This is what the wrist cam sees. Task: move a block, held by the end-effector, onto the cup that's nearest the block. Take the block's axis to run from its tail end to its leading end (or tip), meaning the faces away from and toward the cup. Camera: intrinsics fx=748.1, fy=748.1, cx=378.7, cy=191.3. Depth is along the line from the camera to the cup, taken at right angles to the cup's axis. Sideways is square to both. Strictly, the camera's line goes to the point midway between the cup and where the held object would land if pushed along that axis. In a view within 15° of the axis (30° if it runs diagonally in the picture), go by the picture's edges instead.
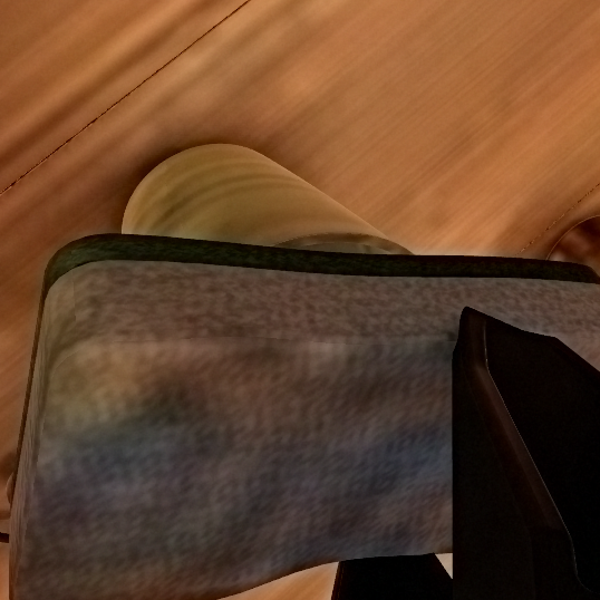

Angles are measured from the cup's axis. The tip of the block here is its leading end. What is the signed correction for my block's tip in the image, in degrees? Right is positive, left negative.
-8.2°
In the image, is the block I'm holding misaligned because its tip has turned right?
Yes
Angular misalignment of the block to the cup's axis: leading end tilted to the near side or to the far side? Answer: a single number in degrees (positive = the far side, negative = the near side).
-6.2
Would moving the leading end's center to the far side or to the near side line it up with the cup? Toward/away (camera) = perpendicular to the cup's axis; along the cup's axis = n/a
far side
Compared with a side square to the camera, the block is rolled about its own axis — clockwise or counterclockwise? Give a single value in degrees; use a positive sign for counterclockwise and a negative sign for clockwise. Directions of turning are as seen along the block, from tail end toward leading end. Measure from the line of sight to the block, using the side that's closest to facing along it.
-32.0
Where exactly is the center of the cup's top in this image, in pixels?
(305, 385)
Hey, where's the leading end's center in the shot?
(327, 377)
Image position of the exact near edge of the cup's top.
(230, 265)
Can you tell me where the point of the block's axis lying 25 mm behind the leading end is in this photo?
(368, 479)
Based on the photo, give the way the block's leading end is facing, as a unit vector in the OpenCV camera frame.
[-0.35, -0.56, 0.75]
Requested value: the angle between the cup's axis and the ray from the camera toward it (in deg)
45.3 degrees
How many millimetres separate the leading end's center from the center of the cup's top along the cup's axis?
10.2 mm
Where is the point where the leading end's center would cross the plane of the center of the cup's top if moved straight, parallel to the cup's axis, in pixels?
(309, 348)
